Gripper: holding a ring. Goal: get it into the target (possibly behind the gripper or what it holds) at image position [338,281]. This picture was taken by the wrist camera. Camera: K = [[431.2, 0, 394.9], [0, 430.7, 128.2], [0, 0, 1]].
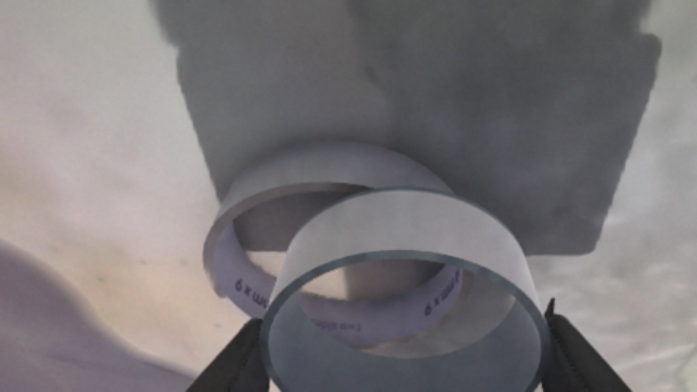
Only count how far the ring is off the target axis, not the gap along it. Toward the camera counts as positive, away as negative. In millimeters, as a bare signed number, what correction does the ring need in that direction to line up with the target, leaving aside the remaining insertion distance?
-9.7
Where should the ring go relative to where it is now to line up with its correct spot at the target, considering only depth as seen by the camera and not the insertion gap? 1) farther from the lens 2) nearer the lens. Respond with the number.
1
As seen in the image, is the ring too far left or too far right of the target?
Too far right
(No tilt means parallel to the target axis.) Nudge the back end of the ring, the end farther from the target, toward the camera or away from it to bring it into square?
Away from it
